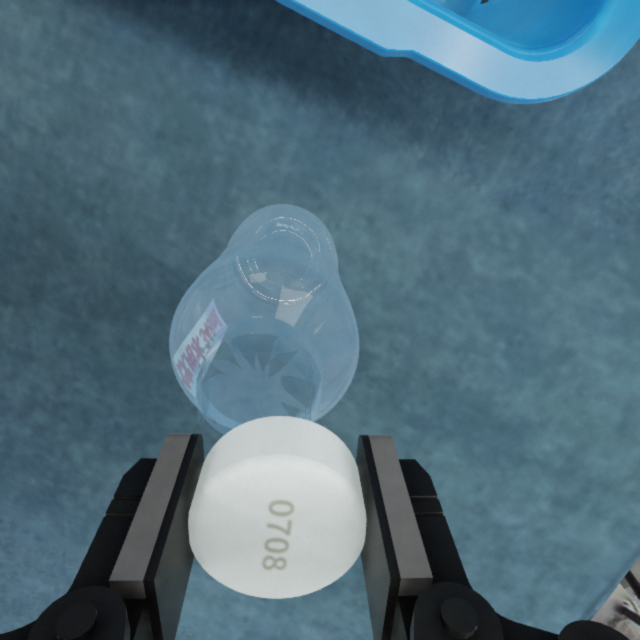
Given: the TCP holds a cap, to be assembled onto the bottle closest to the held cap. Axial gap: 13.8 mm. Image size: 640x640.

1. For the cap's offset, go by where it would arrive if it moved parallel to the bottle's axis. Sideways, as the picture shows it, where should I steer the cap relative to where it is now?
Further left

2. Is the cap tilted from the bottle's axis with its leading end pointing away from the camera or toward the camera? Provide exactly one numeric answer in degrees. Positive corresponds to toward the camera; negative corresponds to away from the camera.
0
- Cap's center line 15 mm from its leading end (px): (278, 530)
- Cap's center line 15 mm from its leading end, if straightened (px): (276, 529)
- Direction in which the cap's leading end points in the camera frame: [-0.04, -0.35, 0.94]
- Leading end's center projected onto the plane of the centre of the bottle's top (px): (283, 445)

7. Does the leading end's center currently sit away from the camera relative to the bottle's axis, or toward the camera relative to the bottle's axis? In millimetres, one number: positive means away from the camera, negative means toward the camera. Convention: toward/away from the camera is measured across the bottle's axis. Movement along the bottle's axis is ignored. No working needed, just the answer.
11.1

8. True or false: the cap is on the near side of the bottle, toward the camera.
False
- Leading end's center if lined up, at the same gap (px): (248, 435)
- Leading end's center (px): (280, 480)
